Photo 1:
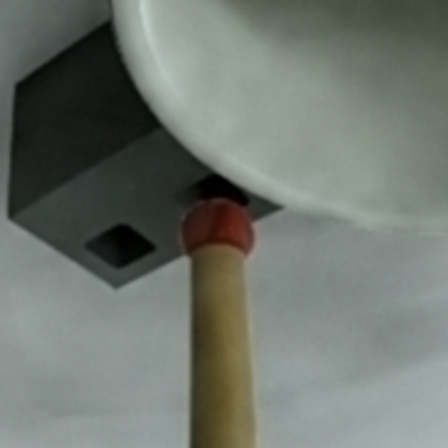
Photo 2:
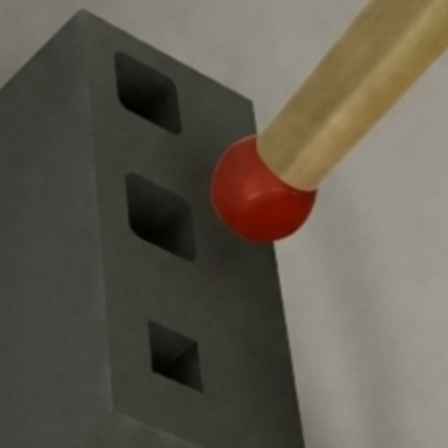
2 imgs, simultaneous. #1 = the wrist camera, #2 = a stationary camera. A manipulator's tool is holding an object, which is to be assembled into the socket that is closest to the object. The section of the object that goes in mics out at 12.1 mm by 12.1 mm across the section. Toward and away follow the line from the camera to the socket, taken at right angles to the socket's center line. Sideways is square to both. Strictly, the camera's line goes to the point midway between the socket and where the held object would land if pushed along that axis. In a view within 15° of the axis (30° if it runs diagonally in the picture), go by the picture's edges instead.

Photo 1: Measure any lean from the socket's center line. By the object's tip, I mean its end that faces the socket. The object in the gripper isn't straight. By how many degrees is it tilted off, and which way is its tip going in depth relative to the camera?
7°, tip toward the camera

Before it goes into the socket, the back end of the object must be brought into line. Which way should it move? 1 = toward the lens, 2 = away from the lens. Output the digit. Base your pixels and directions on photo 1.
1

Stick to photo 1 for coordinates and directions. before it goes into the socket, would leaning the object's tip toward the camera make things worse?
yes

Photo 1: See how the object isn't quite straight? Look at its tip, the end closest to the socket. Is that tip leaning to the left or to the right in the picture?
Right

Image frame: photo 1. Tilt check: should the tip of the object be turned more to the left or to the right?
left

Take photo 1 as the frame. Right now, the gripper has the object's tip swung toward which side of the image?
Right

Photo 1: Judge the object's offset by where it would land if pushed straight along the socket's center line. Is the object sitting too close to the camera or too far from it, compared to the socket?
Too close

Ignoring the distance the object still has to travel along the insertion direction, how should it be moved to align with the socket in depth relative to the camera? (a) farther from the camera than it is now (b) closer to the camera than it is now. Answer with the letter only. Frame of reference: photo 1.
a
